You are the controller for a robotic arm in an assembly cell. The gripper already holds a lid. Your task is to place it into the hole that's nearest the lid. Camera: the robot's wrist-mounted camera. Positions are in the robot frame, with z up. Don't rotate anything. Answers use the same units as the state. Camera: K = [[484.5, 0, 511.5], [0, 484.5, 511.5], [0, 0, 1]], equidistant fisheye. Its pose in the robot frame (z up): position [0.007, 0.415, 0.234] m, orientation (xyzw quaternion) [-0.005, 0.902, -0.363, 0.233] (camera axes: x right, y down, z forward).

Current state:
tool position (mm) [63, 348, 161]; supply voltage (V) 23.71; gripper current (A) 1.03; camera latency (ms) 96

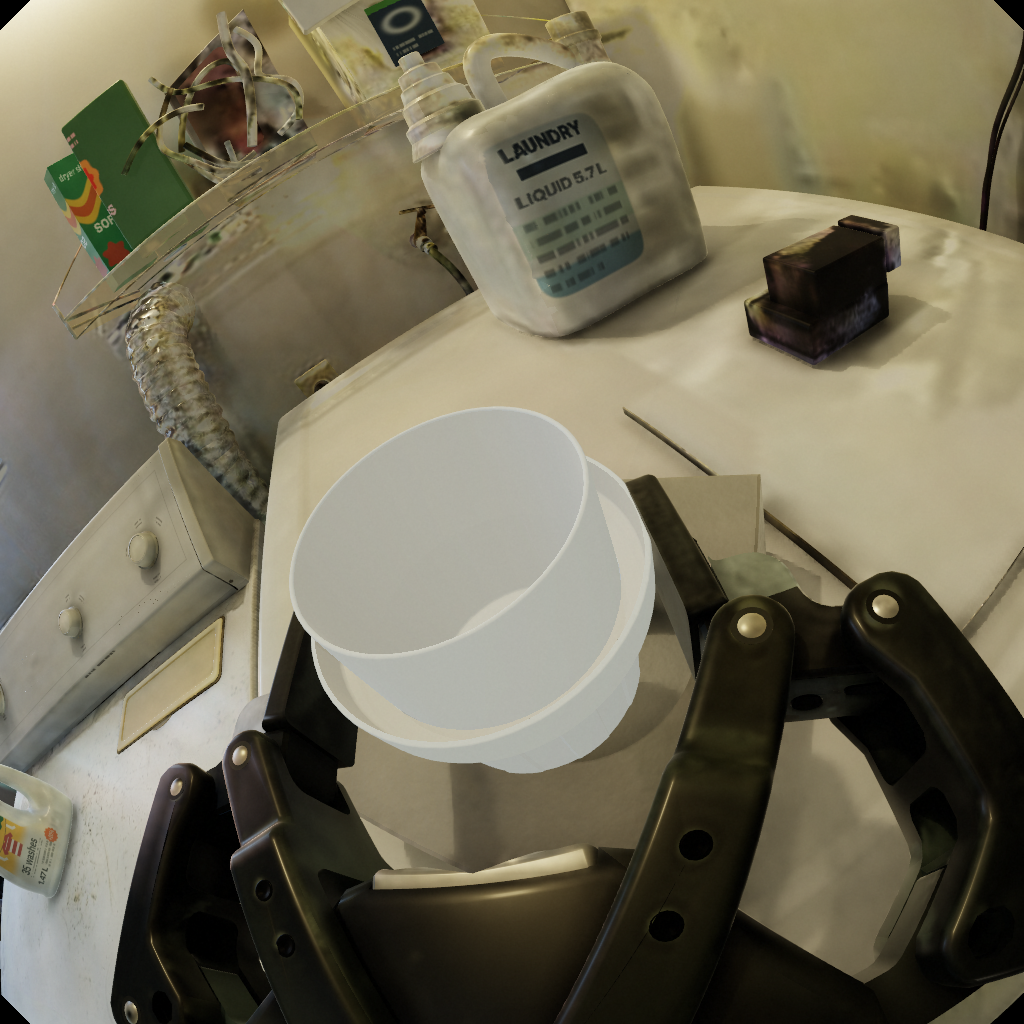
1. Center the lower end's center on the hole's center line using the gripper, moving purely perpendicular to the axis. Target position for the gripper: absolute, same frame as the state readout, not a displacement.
[53, 338, 161]

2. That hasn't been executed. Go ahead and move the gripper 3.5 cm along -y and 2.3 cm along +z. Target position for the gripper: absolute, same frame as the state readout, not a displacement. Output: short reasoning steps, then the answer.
Now at [63, 348, 161]
Move by [0, -35, 23]
x: 63 + 0 = 63
y: 348 - 35 = 313
z: 161 + 23 = 184
Answer: [63, 313, 184]
